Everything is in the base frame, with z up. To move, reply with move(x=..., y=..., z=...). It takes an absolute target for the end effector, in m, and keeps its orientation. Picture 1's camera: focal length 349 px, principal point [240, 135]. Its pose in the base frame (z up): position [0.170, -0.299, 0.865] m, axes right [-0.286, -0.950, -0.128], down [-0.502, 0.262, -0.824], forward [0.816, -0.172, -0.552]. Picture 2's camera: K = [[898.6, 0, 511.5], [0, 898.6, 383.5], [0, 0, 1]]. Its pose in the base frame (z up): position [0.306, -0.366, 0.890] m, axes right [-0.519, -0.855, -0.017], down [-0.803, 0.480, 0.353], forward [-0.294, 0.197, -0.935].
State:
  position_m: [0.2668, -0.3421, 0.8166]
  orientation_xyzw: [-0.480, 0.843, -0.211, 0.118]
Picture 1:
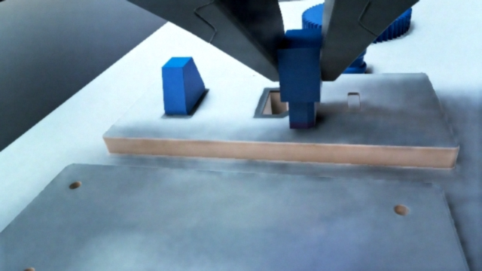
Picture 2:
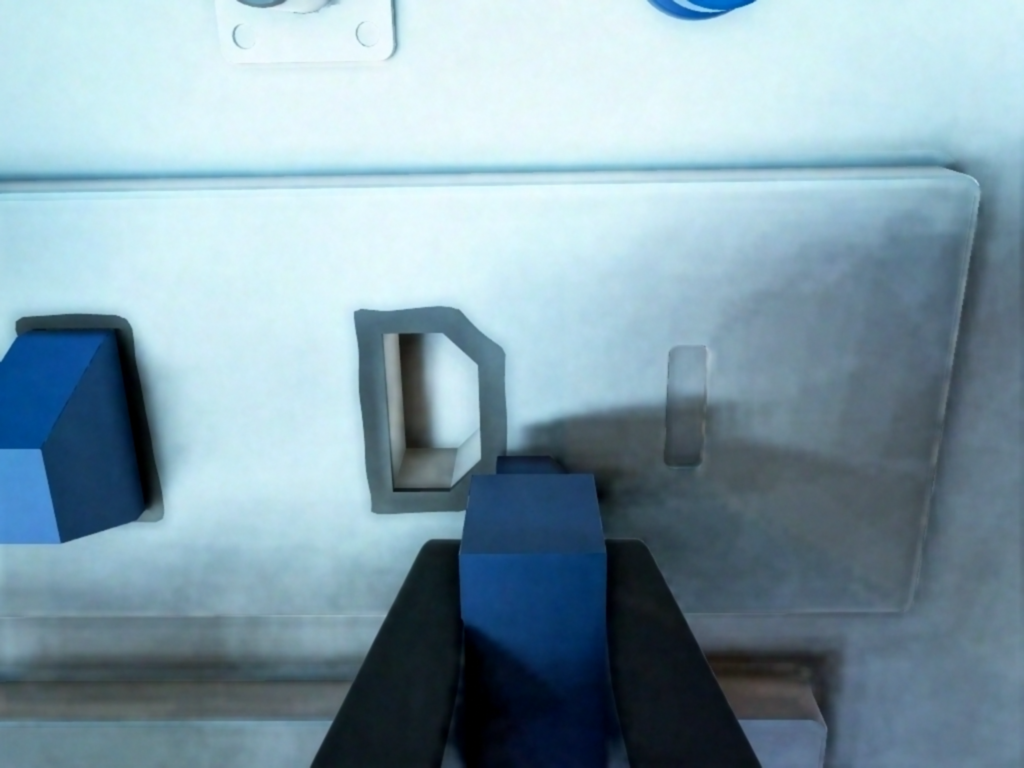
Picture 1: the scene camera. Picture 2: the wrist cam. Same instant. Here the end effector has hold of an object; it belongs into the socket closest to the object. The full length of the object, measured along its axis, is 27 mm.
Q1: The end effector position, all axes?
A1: [0.2668, -0.3421, 0.8166]

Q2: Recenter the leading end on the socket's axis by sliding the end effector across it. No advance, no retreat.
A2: move(x=0.2832, y=-0.3394, z=0.8166)

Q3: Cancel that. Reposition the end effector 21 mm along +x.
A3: move(x=0.2878, y=-0.3421, z=0.8166)
